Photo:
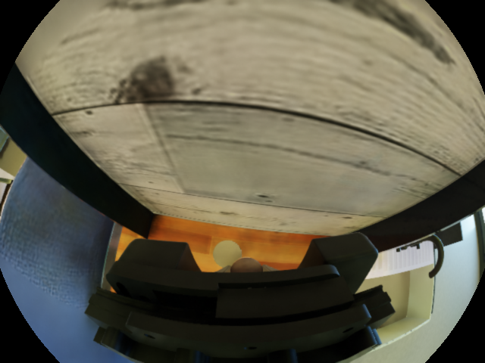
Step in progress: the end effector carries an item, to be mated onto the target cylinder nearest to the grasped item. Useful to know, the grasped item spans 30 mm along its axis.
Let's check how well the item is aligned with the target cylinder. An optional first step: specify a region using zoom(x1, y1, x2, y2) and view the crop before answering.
zoom(190, 210, 290, 310)
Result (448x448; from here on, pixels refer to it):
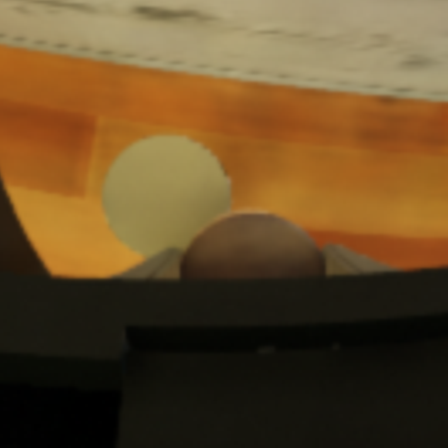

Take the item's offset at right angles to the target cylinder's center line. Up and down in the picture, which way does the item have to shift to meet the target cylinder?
Up

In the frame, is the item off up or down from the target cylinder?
down
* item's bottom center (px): (248, 271)
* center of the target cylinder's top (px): (166, 197)
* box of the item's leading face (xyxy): [183, 209, 312, 332]
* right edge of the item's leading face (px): (312, 270)
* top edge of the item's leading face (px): (248, 209)
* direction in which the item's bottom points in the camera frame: [-0.02, 0.39, 0.92]
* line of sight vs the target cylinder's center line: 3 degrees

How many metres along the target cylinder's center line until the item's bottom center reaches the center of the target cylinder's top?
Unclear from nearly end-on: about 0.000 to 0.011 m. A side view would settle it.
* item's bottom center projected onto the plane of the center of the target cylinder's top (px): (247, 271)
